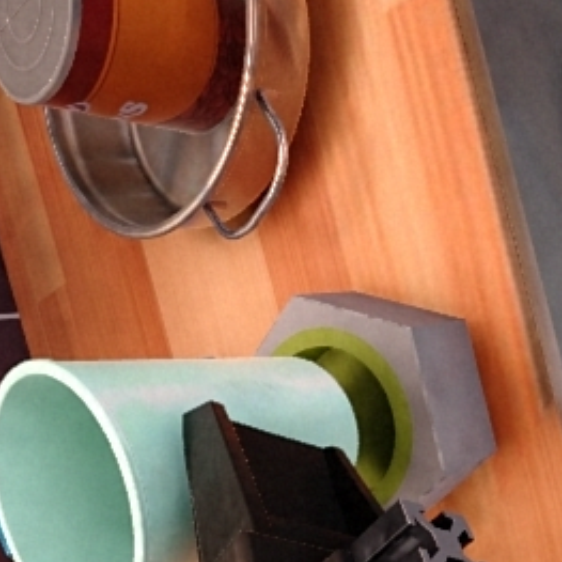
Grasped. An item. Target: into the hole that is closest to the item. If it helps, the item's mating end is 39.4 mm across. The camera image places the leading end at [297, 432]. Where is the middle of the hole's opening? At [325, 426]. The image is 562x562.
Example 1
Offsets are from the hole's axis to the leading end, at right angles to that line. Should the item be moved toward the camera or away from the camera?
away from the camera

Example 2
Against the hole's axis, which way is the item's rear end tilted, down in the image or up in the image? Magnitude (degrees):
up, 0.6 deg

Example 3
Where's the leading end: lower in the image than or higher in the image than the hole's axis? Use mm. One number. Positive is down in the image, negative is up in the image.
-0.5
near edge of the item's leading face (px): [357, 414]
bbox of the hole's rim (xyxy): [266, 345, 395, 503]
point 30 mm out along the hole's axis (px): [246, 450]
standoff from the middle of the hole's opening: 14.2 mm
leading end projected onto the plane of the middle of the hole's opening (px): [331, 422]
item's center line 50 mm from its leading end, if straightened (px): [129, 483]
